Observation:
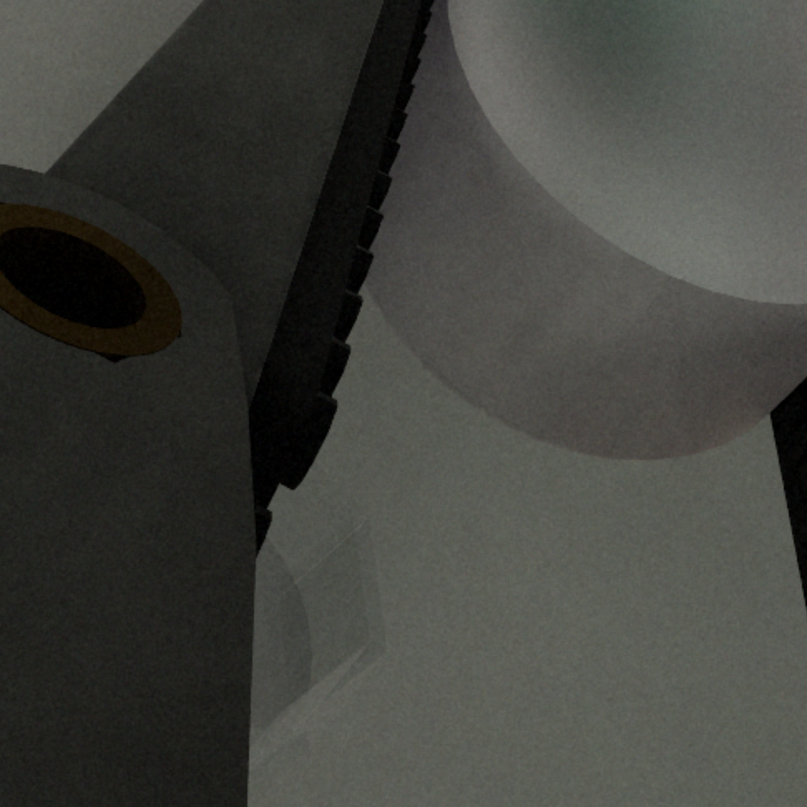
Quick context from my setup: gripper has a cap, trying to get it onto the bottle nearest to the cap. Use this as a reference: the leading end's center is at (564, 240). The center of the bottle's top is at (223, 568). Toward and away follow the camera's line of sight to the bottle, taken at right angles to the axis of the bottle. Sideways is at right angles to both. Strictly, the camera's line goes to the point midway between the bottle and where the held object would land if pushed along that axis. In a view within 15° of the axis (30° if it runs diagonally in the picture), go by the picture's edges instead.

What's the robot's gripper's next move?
Swing the cap's back end 6° toward the bottom of the picture and 6° away from the viewer, pivoting on its leading end. Shift the cap 9.2 mm toward the viewer. Then slide it straight on.
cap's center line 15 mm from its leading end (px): (673, 101)
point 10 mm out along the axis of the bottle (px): (287, 508)
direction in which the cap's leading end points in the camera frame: [-0.38, 0.63, 0.68]
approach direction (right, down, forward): [-0.51, 0.59, 0.63]
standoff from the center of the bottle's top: 37.3 mm
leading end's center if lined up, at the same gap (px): (498, 313)
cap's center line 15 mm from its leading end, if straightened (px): (703, 110)
